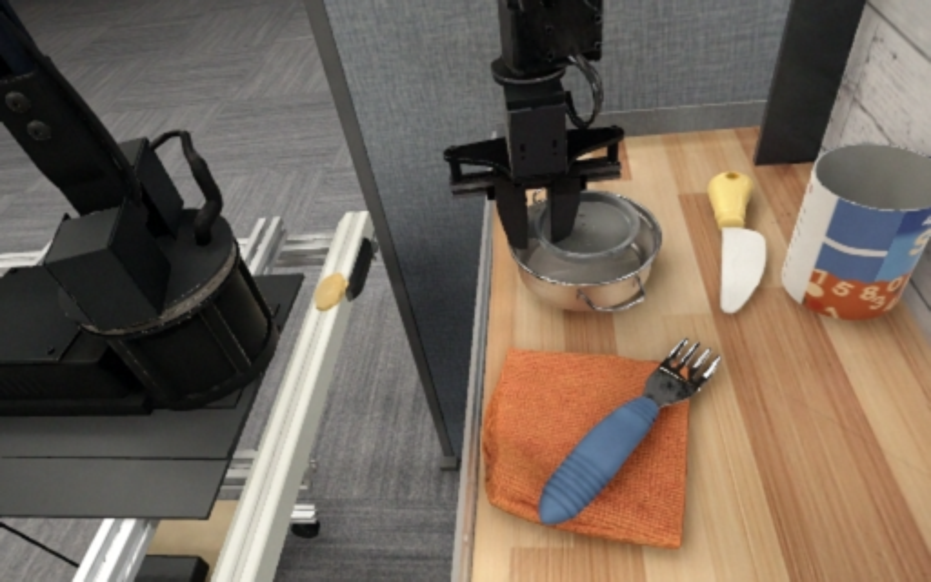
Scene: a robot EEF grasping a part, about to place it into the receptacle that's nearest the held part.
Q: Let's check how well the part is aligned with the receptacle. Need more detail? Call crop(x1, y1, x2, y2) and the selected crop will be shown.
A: crop(470, 120, 740, 390)
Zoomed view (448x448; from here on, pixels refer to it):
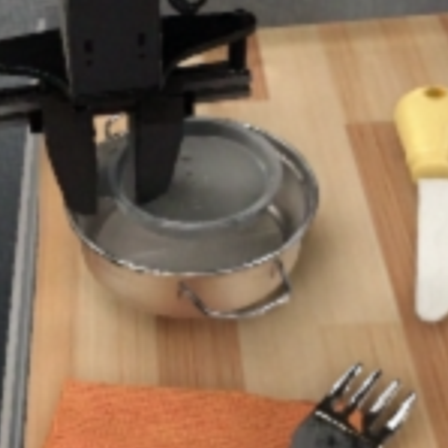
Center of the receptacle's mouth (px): (188, 188)
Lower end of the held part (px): (193, 185)
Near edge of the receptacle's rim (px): (188, 272)
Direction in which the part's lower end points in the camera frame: [0.13, 0.67, 0.73]
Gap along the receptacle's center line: 6.0 mm
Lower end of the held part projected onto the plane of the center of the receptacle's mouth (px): (193, 197)
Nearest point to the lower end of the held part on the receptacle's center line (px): (188, 176)
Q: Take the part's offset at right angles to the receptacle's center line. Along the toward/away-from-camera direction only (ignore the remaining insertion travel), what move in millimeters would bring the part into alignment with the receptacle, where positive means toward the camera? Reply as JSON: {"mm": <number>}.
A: {"mm": -5.2}
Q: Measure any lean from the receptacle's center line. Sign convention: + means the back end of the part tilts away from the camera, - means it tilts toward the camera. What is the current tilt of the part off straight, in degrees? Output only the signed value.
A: -3.4
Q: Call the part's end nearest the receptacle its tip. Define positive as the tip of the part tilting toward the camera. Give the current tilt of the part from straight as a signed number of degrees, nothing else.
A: -3.4
